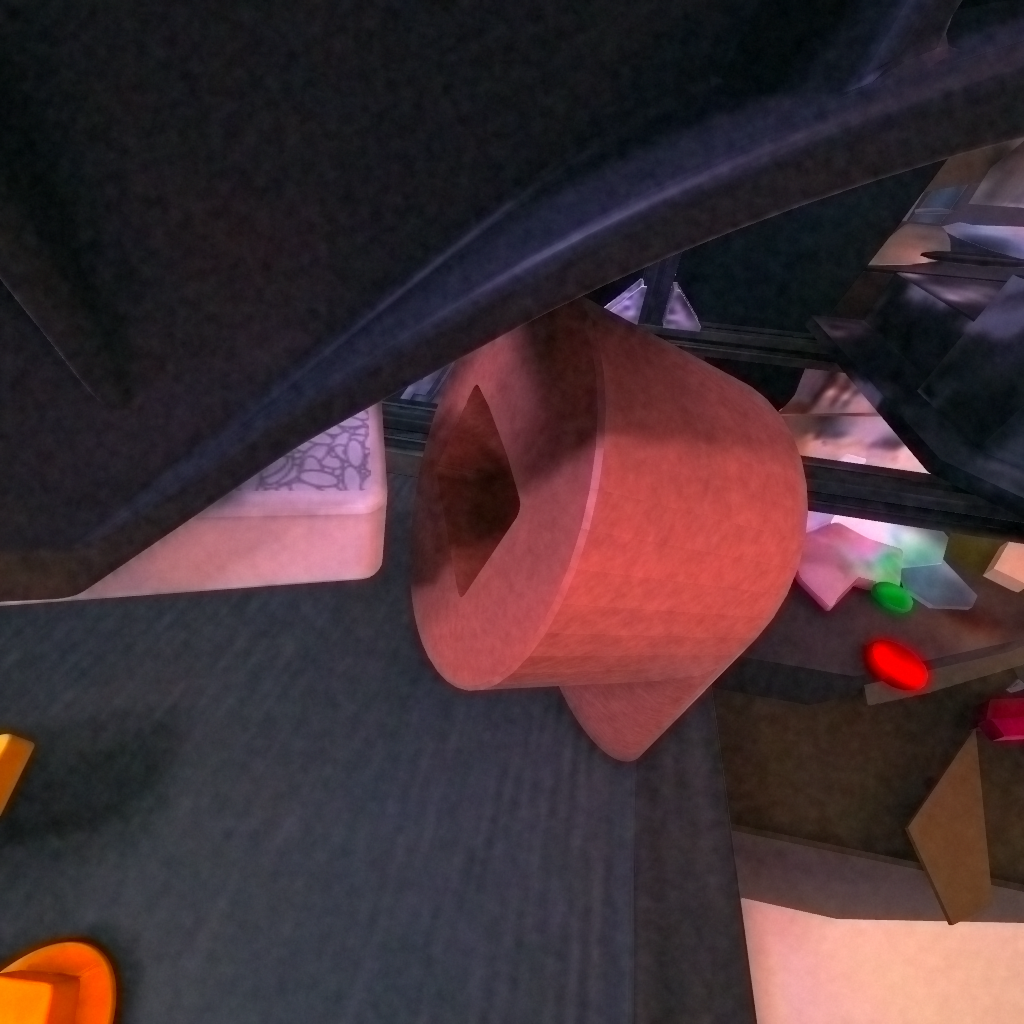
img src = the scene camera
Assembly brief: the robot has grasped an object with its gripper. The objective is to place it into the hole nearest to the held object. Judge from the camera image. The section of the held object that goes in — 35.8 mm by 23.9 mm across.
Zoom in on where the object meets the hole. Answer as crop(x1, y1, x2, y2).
crop(160, 200, 640, 680)
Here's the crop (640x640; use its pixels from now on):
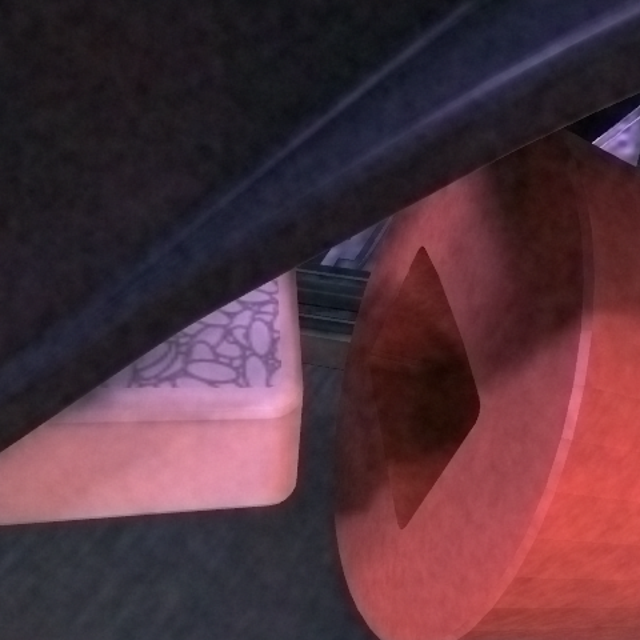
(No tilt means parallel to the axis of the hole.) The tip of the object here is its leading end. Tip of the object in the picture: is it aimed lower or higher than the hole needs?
higher
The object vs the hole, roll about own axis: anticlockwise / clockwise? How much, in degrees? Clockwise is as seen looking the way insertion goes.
12 deg clockwise
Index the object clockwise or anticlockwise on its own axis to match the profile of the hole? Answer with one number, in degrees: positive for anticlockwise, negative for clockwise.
+12
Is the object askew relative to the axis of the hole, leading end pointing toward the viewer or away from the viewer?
Toward
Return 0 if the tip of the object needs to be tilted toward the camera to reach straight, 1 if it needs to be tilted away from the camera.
1
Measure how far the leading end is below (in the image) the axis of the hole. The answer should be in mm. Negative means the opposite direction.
-1.6
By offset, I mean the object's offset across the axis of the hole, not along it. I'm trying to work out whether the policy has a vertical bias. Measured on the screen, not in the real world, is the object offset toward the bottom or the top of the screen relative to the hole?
Top
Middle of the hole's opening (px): (412, 376)
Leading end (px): (294, 338)
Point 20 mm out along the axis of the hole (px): (265, 344)
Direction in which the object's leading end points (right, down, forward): [0.94, -0.03, 0.35]
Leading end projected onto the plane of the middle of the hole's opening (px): (416, 366)
